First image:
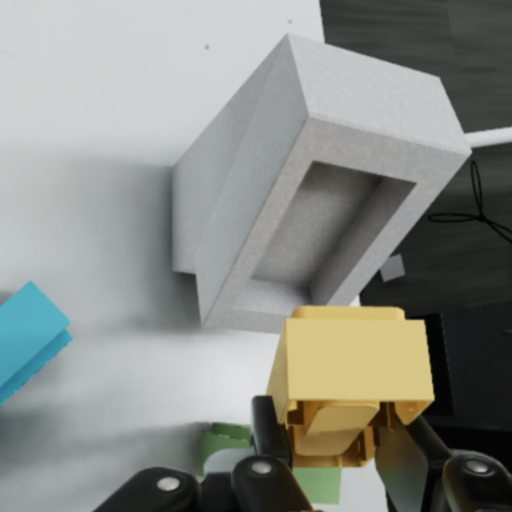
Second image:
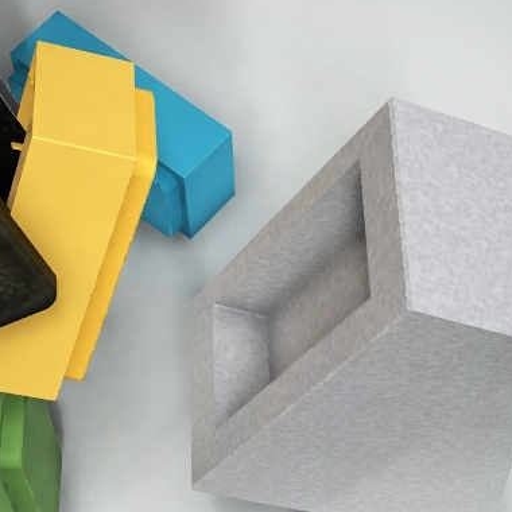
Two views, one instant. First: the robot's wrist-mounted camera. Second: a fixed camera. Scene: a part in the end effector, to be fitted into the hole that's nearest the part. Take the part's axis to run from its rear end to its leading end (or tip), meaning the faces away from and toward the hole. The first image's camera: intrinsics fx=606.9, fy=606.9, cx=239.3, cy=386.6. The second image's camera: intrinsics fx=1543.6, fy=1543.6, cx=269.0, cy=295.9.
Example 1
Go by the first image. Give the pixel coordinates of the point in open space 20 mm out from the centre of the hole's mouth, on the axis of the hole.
[326, 304]
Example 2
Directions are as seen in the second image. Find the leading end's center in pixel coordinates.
[116, 240]
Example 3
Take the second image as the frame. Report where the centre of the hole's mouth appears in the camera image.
[283, 301]
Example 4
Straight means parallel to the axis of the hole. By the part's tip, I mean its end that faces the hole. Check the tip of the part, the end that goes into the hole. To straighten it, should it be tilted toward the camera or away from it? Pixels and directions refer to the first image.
Away from it
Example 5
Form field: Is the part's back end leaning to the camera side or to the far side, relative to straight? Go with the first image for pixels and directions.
The back end leans 7° to the far side.
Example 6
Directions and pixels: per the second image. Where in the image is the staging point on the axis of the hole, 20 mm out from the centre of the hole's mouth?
[198, 279]
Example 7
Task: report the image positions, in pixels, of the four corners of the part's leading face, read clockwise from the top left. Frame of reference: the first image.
[293, 304], [407, 306], [351, 393], [269, 392]
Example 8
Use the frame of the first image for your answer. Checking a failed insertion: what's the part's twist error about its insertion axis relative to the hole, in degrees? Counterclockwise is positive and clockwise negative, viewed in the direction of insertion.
17°
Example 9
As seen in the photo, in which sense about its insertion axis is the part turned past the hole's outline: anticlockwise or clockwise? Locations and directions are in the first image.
anticlockwise
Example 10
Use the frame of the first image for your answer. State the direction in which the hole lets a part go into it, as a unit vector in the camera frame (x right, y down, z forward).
[-0.12, -0.87, 0.48]
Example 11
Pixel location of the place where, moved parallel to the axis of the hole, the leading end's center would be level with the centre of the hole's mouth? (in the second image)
[284, 283]
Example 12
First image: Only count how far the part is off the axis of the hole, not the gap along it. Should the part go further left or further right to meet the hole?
right
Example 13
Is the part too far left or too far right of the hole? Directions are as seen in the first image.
left
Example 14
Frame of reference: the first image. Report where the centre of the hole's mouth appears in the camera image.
[314, 252]
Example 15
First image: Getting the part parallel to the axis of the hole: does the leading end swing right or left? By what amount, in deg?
Left, 8°
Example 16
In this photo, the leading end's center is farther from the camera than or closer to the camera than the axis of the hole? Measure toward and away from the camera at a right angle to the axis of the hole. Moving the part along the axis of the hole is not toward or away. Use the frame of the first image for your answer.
Closer
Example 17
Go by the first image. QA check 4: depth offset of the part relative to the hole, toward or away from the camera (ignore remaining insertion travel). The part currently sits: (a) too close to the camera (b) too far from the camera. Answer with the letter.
a
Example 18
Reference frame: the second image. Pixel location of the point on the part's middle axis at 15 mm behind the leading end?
[42, 225]
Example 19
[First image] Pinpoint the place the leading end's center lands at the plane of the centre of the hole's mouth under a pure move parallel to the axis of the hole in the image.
[303, 249]
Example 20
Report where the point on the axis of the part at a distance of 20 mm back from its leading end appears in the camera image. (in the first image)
[331, 426]
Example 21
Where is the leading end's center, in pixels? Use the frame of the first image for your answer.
[327, 356]
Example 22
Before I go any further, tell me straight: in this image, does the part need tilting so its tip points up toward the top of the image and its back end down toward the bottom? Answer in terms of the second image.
No
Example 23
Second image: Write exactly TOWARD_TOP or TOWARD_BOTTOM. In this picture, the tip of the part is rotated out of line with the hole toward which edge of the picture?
TOWARD_TOP
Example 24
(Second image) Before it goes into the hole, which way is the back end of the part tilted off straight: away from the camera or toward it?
The back end is tilted 10° away from the camera.
